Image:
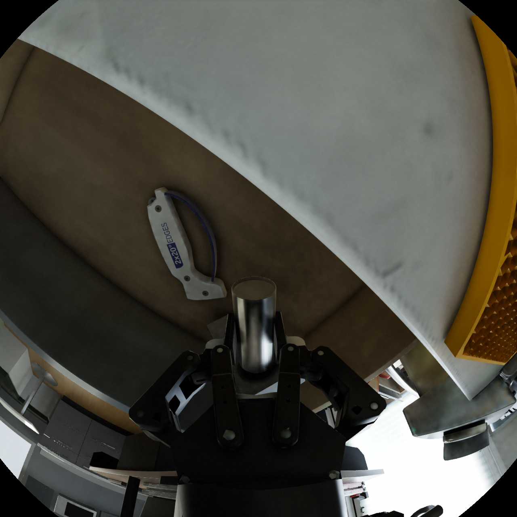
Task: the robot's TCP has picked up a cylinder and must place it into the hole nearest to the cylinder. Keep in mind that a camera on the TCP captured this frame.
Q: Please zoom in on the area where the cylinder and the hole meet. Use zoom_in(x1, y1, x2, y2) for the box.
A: zoom_in(180, 280, 320, 420)
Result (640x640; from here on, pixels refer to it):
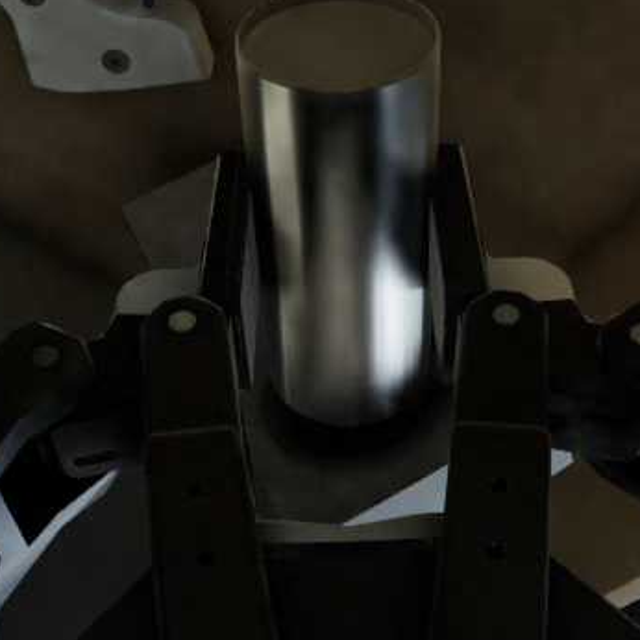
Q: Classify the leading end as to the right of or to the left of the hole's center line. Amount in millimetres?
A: 0.9 mm right
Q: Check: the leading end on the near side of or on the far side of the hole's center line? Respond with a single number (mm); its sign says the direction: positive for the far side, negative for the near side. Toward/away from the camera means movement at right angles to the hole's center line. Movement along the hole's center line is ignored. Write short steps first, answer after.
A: Leading end at (349, 364), hole at (354, 387)
Gap along the axis ≈ 5.0 mm
Pushed straight in, it lands at (355, 378)
Its miss has a component of 7.2 px to the far side
Scale that way ≈ 3.78 px/mm
Offset = 7.2 / 3.78 = 1.9 mm
Final answer: +1.9
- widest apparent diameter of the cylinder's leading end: 159 px
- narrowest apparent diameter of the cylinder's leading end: 118 px
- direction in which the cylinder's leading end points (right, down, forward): [0.02, 0.91, 0.42]
